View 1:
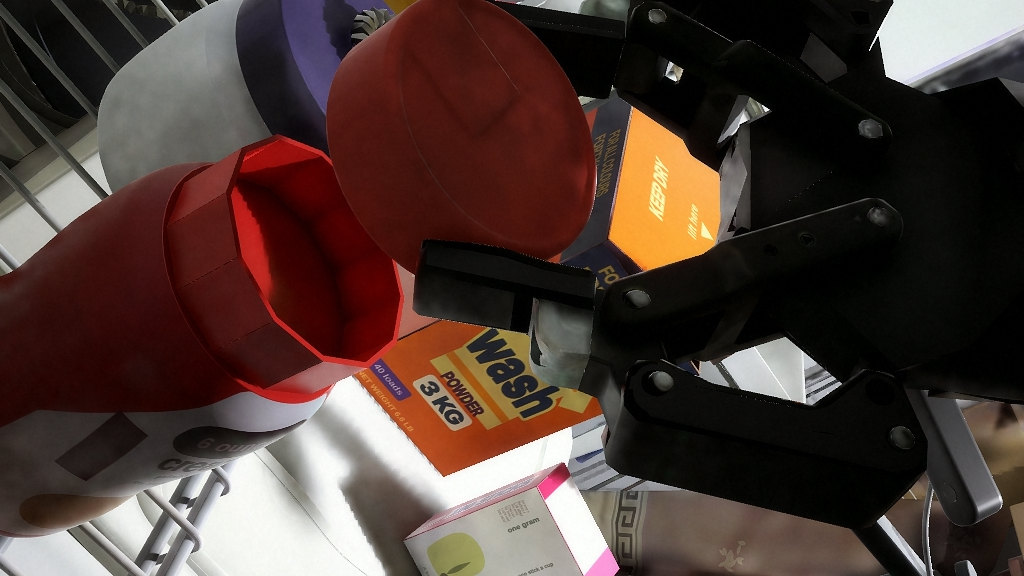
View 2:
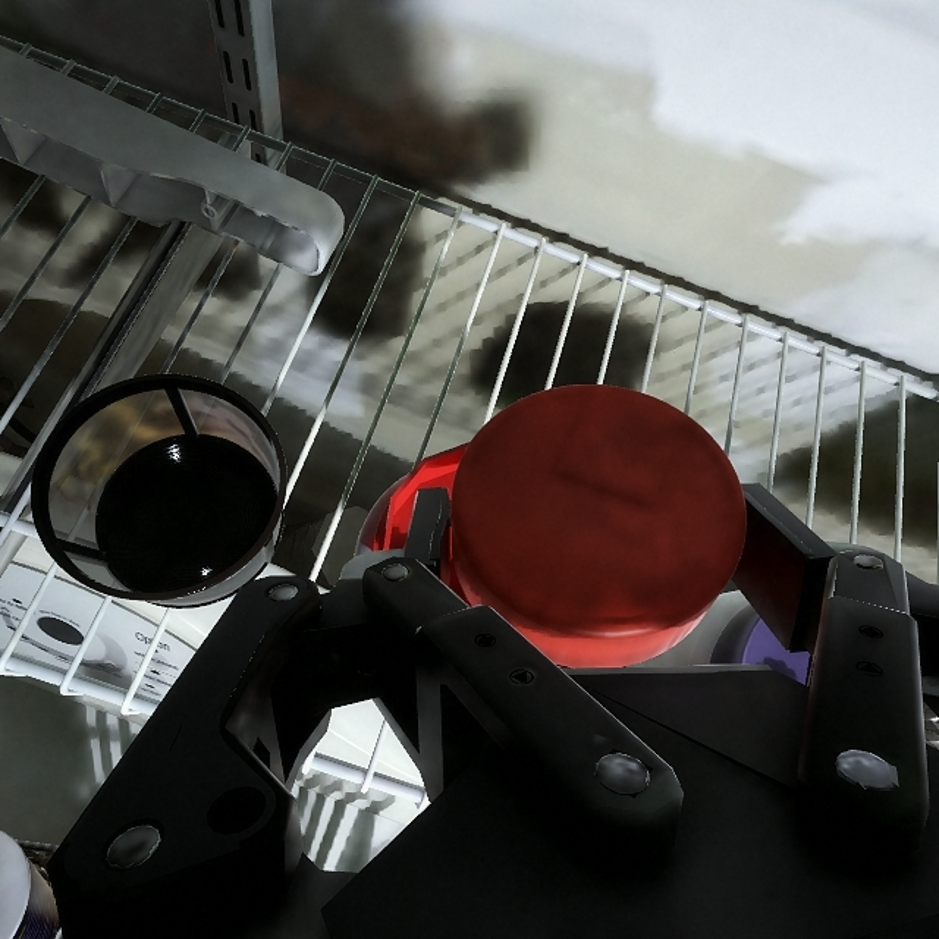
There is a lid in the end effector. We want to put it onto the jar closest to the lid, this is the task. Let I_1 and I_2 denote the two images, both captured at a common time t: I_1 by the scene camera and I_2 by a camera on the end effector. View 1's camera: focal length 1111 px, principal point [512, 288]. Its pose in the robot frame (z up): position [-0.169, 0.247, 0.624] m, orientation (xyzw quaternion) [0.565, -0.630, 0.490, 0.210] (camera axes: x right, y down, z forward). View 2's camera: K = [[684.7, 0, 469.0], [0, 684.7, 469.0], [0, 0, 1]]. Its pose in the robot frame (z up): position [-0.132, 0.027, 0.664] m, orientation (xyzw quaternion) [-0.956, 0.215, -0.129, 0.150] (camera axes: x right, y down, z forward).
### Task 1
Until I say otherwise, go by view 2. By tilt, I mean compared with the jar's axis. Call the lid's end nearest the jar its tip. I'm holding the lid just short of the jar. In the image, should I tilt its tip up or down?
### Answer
Up

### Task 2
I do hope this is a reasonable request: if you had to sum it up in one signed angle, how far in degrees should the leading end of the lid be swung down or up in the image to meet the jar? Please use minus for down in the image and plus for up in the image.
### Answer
+11°

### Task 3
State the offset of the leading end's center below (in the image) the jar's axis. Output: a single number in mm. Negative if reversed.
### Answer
6.8

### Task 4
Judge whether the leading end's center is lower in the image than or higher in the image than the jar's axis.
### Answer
lower

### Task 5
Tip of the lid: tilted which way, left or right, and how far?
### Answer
12° to the right

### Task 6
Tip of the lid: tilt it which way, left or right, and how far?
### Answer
12° to the left

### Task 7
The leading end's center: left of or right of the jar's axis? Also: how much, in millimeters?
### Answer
17.9 mm right

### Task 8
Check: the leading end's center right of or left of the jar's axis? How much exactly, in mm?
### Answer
17.9 mm right

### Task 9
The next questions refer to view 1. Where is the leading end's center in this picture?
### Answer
[438, 161]

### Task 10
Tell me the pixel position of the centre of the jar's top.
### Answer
[323, 248]

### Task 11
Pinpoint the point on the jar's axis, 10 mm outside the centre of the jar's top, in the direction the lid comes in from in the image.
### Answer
[356, 231]

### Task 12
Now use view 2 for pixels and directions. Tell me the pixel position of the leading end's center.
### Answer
[584, 539]

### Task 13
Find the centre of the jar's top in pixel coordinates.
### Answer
[488, 537]

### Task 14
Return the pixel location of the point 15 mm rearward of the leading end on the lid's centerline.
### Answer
[592, 510]

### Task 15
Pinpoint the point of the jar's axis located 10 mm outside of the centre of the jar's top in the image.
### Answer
[496, 527]

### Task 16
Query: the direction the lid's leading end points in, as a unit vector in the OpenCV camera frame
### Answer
[0.03, 0.52, 0.85]

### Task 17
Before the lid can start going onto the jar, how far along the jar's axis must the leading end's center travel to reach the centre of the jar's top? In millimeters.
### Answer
27.0 mm

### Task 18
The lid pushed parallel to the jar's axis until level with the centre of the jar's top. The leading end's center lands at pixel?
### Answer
[551, 563]

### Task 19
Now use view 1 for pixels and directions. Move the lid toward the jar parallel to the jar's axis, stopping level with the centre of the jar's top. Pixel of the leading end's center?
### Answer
[350, 209]
